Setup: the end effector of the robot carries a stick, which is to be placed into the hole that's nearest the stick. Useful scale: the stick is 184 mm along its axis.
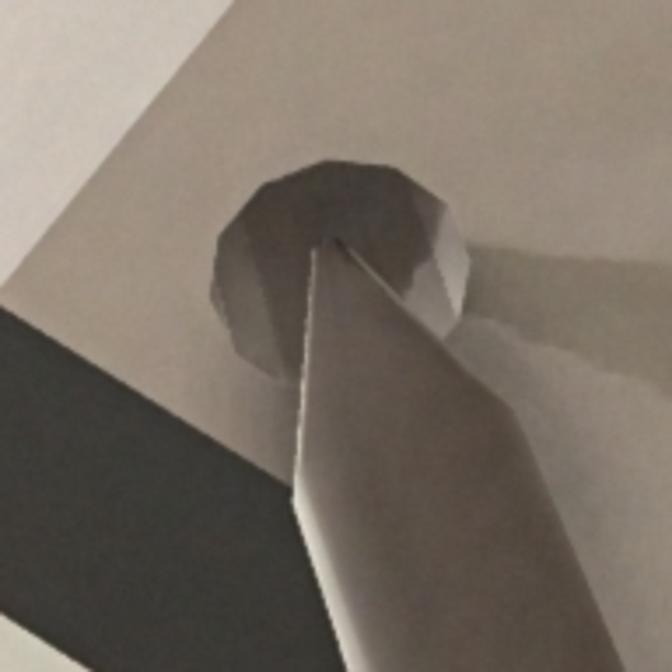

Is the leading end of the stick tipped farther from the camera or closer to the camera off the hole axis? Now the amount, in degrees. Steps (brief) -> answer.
If it were straight, the stick would be seen about 28° from end-on
It's seen about 34° from end-on
Its rear end leans 34 - 28 = 6° farther from the camera, so its leading end points closer to the camera
Final answer: Closer, 6°
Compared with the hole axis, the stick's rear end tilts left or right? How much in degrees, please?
Right, 2°
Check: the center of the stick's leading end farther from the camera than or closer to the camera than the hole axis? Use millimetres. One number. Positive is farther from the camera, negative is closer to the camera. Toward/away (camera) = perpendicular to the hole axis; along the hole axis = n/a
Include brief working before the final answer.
Leading end at [326, 244], hole at [340, 279]
Gap along the axis ≈ 0.5 mm
Pushed straight in, it lands at [324, 238]
Its miss has a component of 44.1 px closer to the camera
Scale that way ≈ 23.95 px/mm
Offset = 44.1 / 23.95 = 1.8 mm
Final answer: -1.8
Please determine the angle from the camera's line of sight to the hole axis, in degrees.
28°
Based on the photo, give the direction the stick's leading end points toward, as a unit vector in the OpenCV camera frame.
[-0.31, -0.66, 0.68]
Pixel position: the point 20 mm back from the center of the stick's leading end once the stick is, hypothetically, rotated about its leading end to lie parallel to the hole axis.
[415, 523]
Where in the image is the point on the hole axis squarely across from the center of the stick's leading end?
[343, 285]
